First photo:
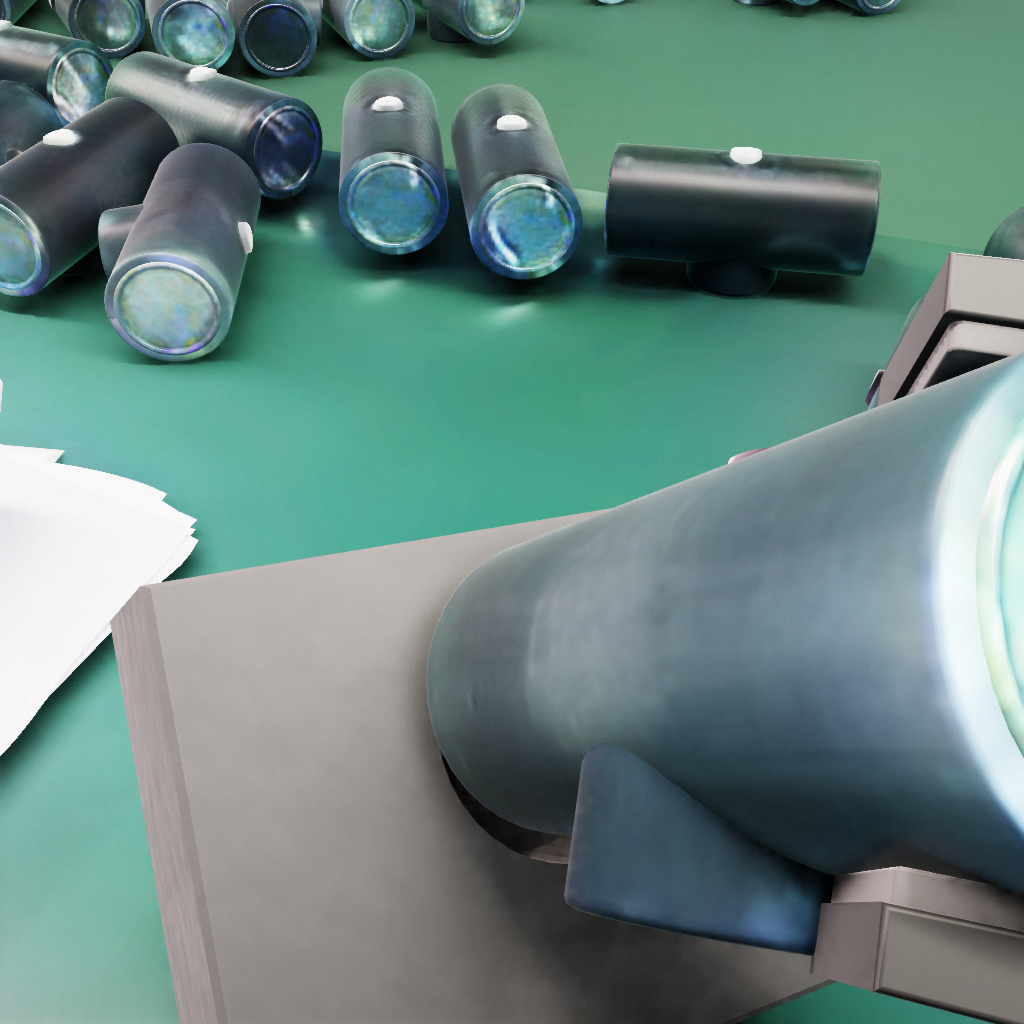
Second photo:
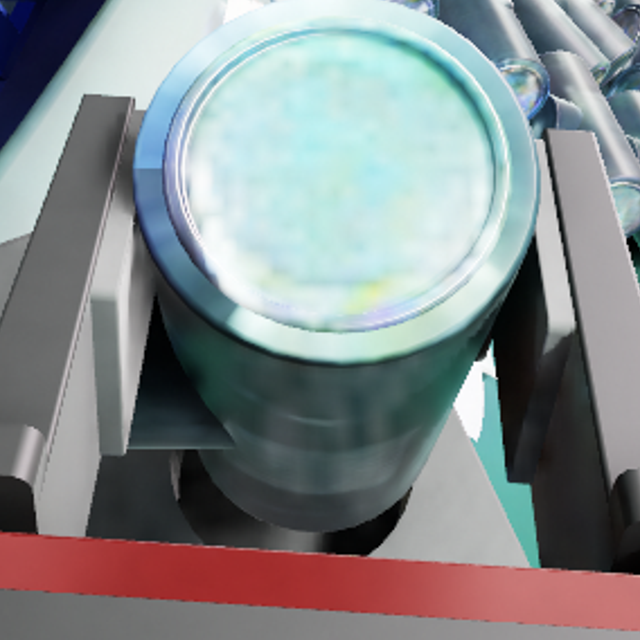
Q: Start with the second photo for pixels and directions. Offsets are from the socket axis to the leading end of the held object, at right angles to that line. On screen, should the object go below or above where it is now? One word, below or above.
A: below

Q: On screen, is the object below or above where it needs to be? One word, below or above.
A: above

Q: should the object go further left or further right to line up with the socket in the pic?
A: further left

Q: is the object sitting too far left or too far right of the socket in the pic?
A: too far right

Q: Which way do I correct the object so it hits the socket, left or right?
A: left
